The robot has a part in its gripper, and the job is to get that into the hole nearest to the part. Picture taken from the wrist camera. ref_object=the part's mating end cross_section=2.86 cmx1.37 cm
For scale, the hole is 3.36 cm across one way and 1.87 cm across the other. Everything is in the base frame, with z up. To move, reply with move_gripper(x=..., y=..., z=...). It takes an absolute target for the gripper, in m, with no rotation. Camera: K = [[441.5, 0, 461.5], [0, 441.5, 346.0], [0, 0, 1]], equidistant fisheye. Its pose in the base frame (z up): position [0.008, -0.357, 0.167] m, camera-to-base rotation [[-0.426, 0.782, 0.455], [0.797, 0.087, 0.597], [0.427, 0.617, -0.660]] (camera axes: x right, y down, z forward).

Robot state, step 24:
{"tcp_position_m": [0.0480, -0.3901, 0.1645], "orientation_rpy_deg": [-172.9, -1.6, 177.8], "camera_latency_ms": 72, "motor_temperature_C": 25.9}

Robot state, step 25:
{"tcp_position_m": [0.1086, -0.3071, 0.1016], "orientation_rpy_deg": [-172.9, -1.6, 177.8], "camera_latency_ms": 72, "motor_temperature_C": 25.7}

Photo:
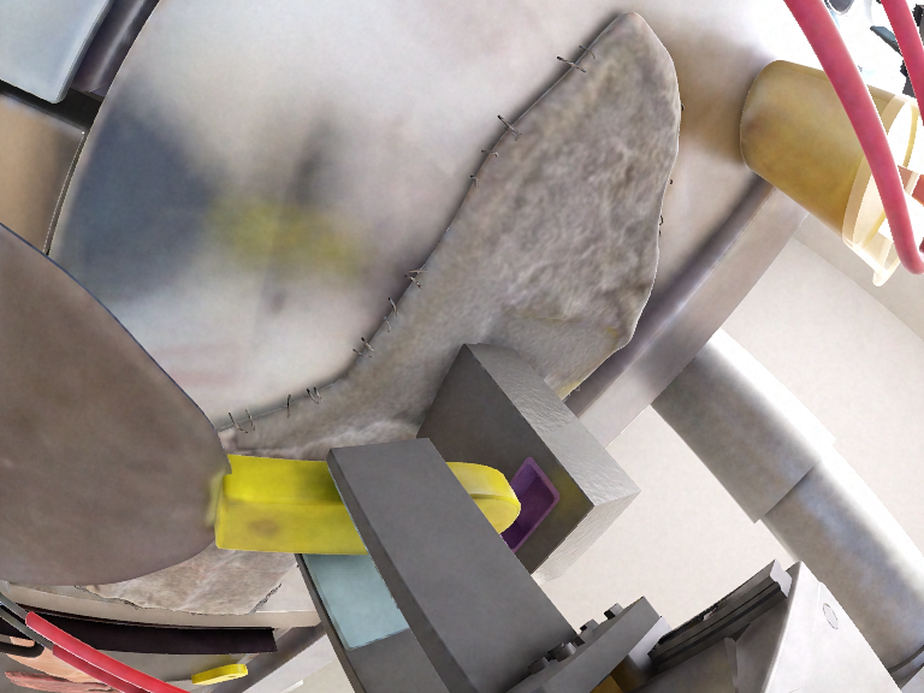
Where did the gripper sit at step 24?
[0.0480, -0.3901, 0.1645]
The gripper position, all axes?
[0.1086, -0.3071, 0.1016]
